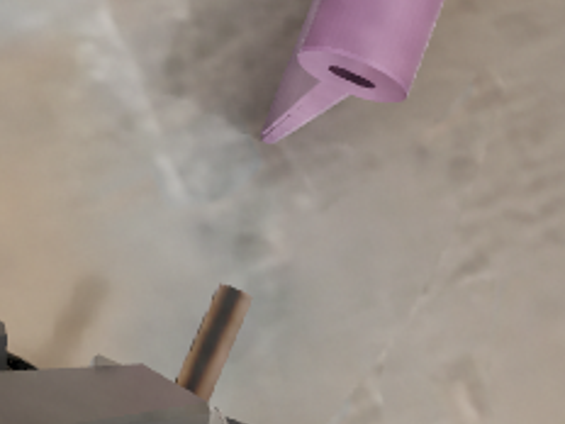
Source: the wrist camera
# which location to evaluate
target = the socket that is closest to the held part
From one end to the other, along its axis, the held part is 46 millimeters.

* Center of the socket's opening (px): (351, 77)
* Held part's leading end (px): (235, 290)
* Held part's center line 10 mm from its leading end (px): (204, 365)
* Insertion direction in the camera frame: [0.36, -0.92, 0.14]
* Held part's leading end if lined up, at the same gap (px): (264, 303)
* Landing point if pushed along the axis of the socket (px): (324, 62)
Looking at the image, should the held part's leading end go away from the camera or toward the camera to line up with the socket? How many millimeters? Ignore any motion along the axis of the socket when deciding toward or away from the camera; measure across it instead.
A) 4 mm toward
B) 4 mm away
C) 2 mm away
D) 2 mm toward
C
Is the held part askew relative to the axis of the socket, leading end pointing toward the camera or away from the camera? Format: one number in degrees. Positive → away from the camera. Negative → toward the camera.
13
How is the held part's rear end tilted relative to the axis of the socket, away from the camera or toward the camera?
Toward
